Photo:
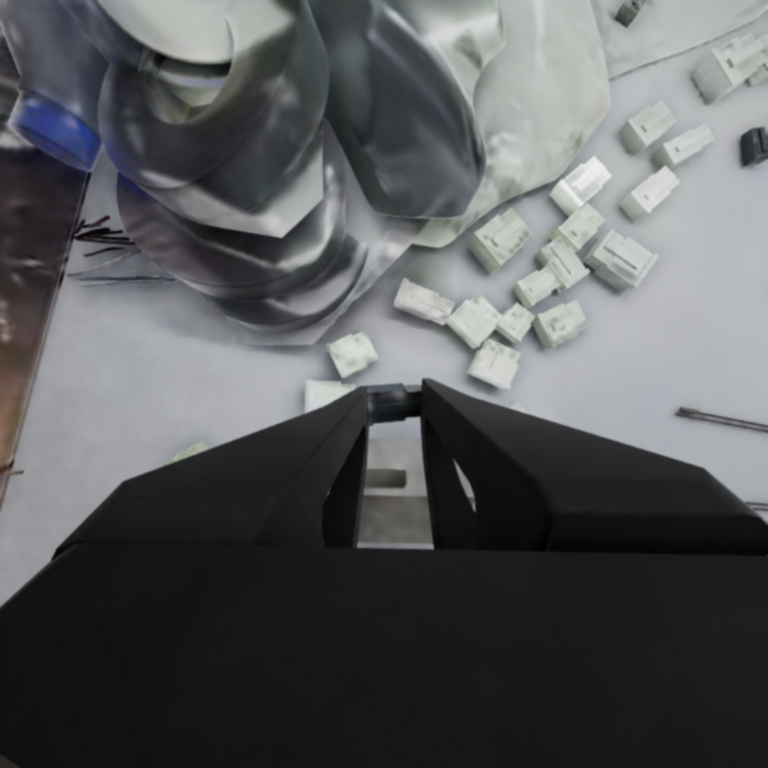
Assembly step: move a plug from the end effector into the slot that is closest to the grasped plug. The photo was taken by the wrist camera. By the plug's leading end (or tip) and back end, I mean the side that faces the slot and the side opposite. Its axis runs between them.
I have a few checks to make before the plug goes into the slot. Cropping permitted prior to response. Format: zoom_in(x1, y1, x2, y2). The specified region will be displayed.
zoom_in(330, 350, 470, 490)
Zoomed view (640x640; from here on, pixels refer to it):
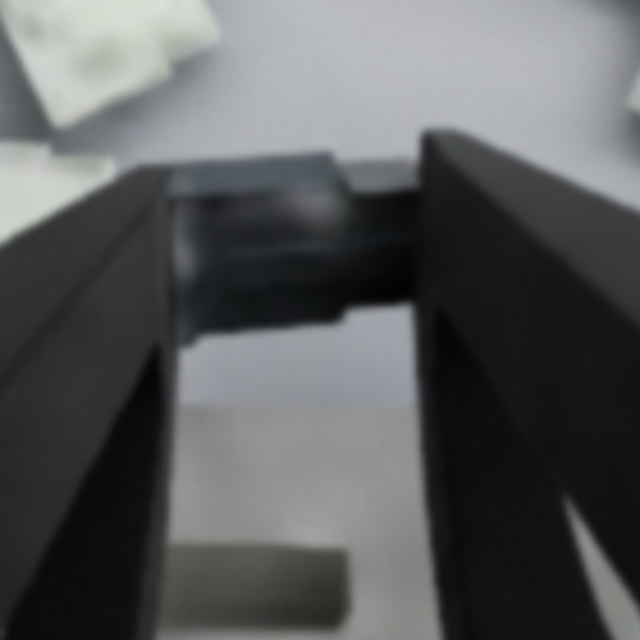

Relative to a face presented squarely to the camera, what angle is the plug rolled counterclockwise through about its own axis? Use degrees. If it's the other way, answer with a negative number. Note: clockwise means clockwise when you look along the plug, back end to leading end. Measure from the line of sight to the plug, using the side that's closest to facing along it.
13

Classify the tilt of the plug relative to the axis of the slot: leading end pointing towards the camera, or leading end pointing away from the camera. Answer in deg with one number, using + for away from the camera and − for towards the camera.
-4

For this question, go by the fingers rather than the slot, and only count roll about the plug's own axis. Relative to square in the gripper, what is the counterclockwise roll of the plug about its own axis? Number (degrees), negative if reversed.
12

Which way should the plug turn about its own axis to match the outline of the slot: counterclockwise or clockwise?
Clockwise

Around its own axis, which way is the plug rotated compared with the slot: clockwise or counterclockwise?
Counterclockwise

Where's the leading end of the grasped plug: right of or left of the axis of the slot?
Right

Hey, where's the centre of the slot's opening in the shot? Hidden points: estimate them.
(219, 585)

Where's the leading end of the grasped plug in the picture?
(293, 314)

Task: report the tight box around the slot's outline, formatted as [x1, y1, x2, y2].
[82, 540, 354, 633]

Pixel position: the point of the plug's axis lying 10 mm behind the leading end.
(296, 195)

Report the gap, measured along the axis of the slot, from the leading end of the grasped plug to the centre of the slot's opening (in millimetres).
28.5 mm

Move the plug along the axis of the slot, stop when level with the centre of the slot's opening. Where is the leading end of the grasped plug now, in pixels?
(281, 586)
